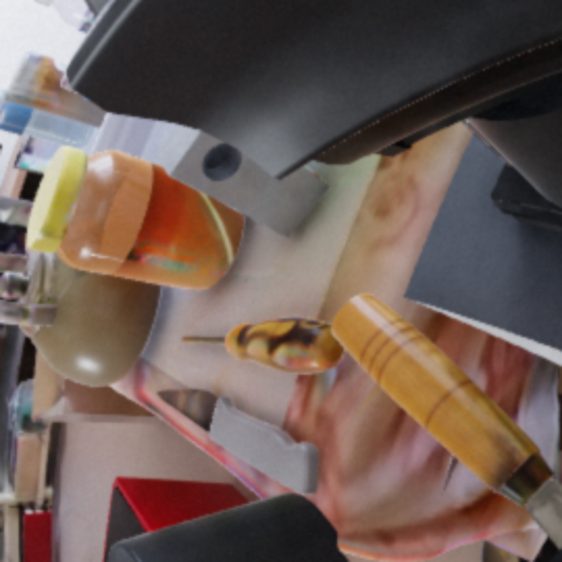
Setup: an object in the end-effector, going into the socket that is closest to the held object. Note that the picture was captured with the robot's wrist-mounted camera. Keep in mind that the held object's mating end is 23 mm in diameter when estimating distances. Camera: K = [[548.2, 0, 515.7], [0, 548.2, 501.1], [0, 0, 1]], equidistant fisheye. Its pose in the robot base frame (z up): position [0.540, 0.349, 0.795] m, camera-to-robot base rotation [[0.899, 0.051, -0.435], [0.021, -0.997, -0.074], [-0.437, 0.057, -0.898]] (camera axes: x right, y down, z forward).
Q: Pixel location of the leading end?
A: [354, 316]
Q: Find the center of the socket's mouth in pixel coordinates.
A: [222, 162]
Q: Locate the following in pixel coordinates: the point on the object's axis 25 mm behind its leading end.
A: [397, 357]
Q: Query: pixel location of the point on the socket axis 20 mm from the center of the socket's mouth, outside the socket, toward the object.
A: [232, 173]
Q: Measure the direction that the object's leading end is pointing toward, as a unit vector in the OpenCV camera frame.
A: [-0.71, -0.69, 0.11]
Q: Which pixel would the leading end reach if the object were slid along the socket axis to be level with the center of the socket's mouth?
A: [216, 160]
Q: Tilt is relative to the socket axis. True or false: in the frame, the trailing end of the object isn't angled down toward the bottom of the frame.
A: False
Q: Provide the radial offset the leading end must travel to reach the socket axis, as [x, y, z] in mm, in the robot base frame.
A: [0.4, 0.5, -3.9]
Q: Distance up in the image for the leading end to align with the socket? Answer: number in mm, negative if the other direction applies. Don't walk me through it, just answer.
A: -2.8
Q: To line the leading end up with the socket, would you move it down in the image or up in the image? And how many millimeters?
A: 2.8 mm down
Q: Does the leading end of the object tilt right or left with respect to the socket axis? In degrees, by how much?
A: 6 degrees left
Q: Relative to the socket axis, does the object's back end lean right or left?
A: right
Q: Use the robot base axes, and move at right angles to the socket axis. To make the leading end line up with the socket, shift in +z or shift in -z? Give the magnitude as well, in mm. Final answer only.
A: 3.9 mm -z
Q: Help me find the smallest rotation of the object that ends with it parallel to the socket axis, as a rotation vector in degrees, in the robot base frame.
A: [-7, -7, -1]
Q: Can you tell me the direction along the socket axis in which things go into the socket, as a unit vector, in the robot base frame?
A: [-0.73, 0.69, 0.00]
